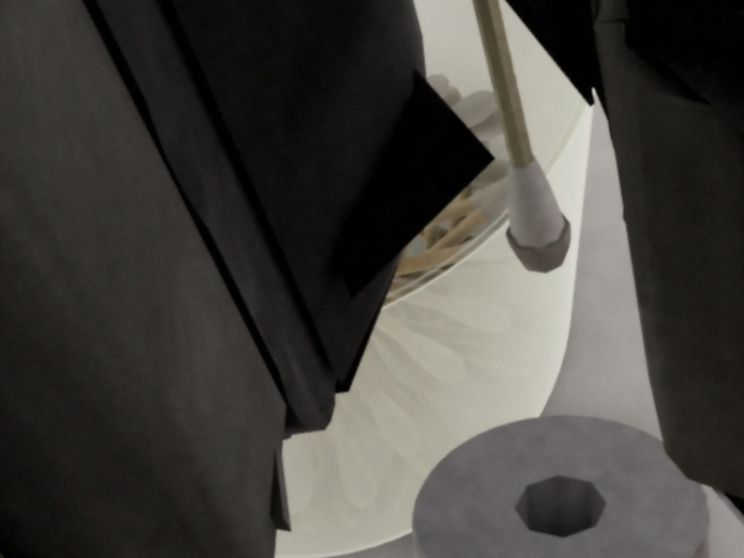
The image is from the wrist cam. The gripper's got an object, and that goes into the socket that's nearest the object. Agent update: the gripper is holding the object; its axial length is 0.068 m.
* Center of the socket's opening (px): (560, 505)
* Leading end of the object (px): (545, 264)
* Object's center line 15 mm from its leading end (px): (518, 142)
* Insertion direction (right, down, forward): [0.02, 0.91, 0.41]
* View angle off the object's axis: 44°
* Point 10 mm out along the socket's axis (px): (558, 419)
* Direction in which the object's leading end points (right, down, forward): [0.14, 0.76, 0.64]
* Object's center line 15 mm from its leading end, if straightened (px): (541, 114)

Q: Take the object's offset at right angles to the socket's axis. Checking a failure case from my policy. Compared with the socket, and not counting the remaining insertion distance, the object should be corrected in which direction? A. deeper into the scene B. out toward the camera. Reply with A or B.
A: B

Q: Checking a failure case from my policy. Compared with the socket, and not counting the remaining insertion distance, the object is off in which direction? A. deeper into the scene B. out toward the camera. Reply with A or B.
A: A

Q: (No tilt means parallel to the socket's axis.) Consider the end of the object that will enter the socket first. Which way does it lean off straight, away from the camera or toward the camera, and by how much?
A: Away from the camera, 15°

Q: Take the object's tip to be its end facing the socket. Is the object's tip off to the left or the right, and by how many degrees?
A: The right, 8°

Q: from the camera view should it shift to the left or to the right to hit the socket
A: to the right

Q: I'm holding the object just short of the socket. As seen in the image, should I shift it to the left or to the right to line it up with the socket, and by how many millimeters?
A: To the right, 0.7 mm
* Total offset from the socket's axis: 4.2 mm
